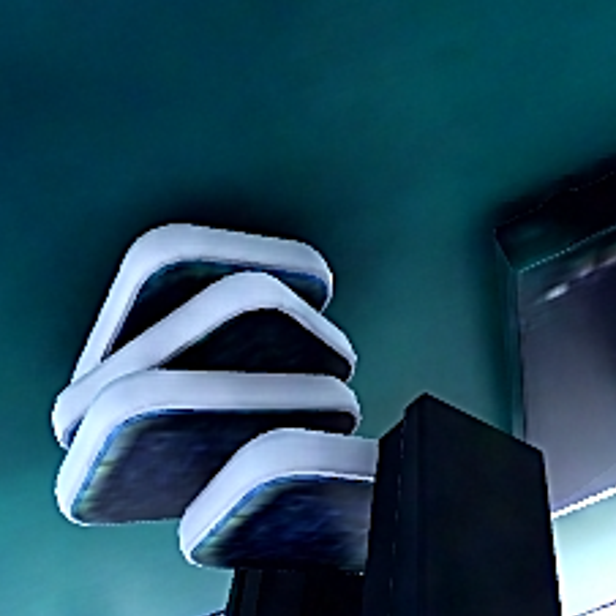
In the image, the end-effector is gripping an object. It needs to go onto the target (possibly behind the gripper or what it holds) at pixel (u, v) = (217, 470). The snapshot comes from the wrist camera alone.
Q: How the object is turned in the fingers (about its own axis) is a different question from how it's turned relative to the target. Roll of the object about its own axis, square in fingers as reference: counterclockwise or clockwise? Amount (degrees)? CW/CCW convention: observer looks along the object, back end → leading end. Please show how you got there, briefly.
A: Across its leading end, its midline runs from [223, 464] to [428, 487]
Square in the fingers, that would run from [223, 463] to [428, 487]
So it's rolled about 0°
Final answer: 0°
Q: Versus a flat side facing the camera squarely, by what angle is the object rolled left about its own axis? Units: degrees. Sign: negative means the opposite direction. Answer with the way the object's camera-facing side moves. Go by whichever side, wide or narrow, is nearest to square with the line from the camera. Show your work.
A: Across its leading end, its midline runs from [223, 464] to [428, 487]
Square to the camera, that would run from [215, 498] to [452, 454]
So it's rolled about 35° right
Final answer: -35
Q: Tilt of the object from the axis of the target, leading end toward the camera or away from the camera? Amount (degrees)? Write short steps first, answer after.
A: If it were straight, the object would be seen about 66° from end-on
It's seen about 65° from end-on
Its back end leans 66 - 65 = 1° toward the camera, so its leading end points away from the camera
Final answer: Away, 1°
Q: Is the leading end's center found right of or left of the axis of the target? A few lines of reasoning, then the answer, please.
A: Leading end at [333, 476], target at [217, 470]
Gap along the axis ≈ 8.4 mm
Pushed straight on, it lands at [317, 435]
Its miss has a component of 106.2 px right
Scale that way ≈ 5.79 px/mm
Offset = 106.2 / 5.79 = 18.3 mm
Final answer: Right
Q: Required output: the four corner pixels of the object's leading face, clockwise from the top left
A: [266, 415], [481, 447], [383, 521], [186, 505]
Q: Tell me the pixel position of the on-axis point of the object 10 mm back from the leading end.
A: [343, 530]
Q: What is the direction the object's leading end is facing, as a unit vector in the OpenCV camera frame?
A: [-0.17, -0.90, 0.39]
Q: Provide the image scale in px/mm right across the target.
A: 5.8
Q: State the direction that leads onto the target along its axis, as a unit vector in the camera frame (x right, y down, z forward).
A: [-0.34, -0.87, 0.36]
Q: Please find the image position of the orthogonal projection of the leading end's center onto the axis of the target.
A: [231, 512]
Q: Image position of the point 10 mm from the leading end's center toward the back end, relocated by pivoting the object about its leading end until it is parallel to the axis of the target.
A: [354, 527]
